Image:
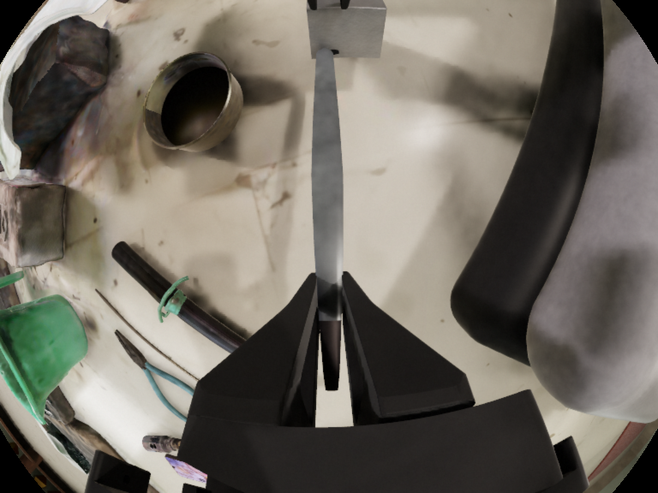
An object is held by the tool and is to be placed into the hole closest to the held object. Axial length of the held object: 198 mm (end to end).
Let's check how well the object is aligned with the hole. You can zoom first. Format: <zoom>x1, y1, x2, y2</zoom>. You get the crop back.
<zoom>280, 20, 380, 120</zoom>
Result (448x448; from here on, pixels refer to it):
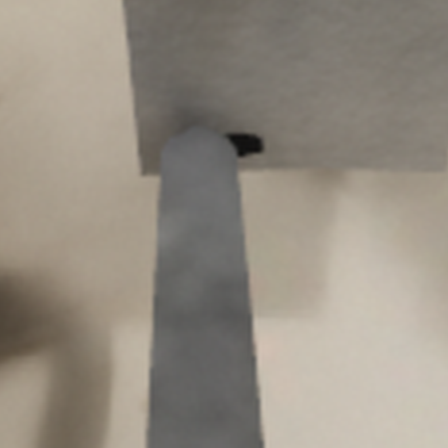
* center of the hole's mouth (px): [222, 145]
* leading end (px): [198, 135]
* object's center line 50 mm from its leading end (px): [203, 352]
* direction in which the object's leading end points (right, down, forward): [-0.02, -0.98, 0.19]
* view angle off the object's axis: 35°
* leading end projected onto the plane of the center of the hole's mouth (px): [198, 132]

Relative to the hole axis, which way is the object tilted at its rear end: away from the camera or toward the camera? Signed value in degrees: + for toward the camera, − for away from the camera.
-2

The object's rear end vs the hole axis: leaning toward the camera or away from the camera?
away

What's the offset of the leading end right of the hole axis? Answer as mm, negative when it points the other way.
-3.6

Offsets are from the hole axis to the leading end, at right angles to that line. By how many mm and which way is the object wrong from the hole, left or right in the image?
3.6 mm left

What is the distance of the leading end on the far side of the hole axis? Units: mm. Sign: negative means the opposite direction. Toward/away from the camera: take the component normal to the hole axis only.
-2.9

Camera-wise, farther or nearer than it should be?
Nearer
